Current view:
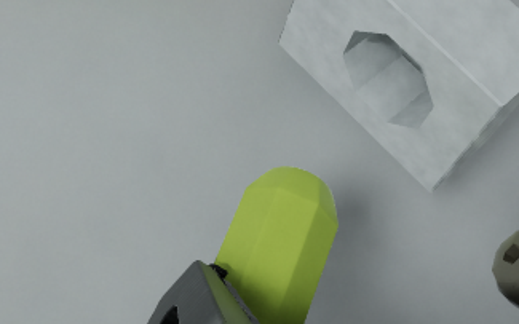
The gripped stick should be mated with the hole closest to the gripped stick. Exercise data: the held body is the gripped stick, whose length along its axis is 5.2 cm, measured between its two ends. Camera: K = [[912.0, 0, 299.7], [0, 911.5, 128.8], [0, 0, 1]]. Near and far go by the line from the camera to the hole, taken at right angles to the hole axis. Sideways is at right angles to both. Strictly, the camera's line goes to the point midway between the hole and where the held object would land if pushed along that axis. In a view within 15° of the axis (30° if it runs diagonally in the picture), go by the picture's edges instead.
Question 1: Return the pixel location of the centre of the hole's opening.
(386, 80)

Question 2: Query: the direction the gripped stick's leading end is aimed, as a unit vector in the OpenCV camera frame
[0.32, -0.79, 0.52]

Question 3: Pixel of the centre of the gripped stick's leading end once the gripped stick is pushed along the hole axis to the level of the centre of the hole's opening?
(405, 97)

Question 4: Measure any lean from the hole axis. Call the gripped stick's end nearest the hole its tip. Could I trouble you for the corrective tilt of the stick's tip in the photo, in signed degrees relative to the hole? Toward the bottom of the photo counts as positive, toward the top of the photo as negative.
+25°

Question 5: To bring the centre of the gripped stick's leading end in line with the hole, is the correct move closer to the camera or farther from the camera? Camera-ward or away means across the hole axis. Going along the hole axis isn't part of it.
Farther

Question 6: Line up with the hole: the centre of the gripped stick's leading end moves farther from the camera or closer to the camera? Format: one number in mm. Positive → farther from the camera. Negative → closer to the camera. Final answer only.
1

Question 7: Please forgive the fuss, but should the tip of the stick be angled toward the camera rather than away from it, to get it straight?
Yes

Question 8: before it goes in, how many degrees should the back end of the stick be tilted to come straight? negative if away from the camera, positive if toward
-5°

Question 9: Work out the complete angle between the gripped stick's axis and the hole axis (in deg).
26°

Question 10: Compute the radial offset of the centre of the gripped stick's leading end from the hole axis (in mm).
5 mm
